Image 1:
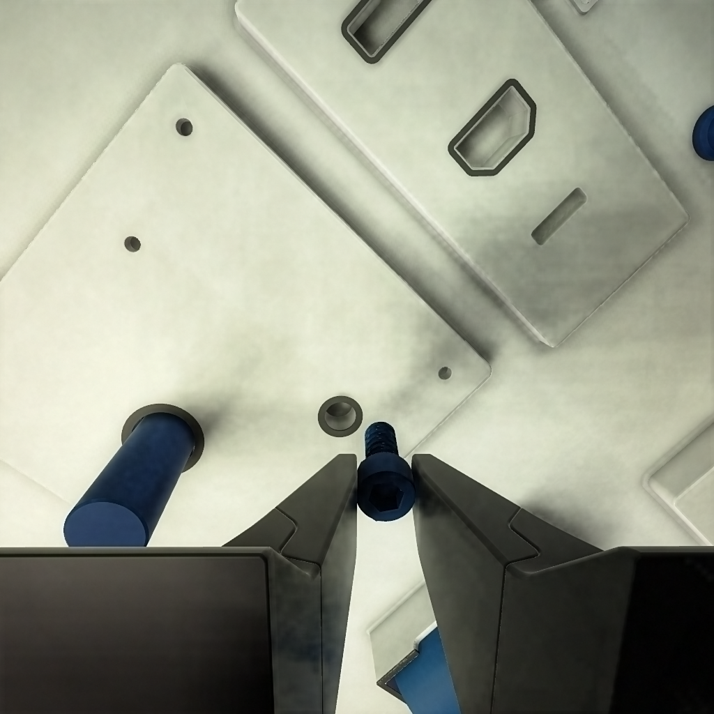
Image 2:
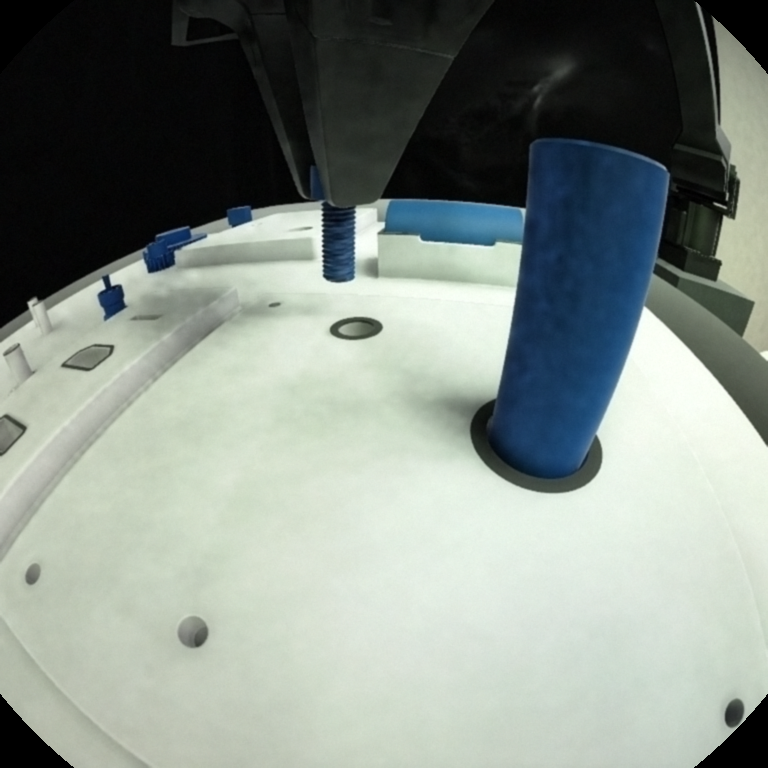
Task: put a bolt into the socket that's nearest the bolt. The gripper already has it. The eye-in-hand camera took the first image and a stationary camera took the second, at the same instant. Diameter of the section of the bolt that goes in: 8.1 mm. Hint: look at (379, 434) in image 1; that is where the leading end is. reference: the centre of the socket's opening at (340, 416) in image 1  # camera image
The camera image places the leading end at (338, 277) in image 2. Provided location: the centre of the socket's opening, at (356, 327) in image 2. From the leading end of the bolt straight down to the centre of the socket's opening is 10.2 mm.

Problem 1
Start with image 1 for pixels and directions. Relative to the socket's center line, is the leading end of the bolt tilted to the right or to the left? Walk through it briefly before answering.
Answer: Leading end at (379, 434)
20 mm back along its center line: (383, 475)
If it were straight, that would be at (392, 473)
The difference has a component of 8.6 px to the left
At about 4.42 px/mm, that's 8.6 / 4.42 = 1.9 mm
Its tail end leans asin(1.9 / 20) = 5° that way, so its leading end points to the right
=> right
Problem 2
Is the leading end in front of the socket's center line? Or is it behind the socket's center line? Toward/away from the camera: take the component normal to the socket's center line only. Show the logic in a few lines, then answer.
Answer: Image 1: leading end at (379, 434), socket at (340, 416)
Image 2: leading end at (338, 277), socket at (356, 327)
Let g be the gap along the axis, d the offset away from image 1's camera, and s the offset to the right in image 1
s ≈ 9.4 mm
In image 1 it looks 6.2 mm out along the axis: 0.41 g + 0.91 d - 0.07 s = 6.2
In image 2 it looks 13.1 mm out along the axis: 0.9 g + 0.27 d + 0.33 s = 13.1
Solving: g = 10.2 mm, d = 2.9 mm
=> behind
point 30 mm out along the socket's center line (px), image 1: (348, 472)
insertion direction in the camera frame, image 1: [-0.10, -0.30, 0.95]
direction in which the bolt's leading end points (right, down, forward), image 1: [0.00, -0.31, 0.95]
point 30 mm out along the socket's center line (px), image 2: (349, 200)
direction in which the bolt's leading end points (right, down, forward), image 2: [-0.05, 0.78, 0.63]
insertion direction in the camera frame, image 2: [0.02, 0.82, 0.57]
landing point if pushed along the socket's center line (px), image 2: (341, 313)
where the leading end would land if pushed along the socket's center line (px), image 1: (374, 418)
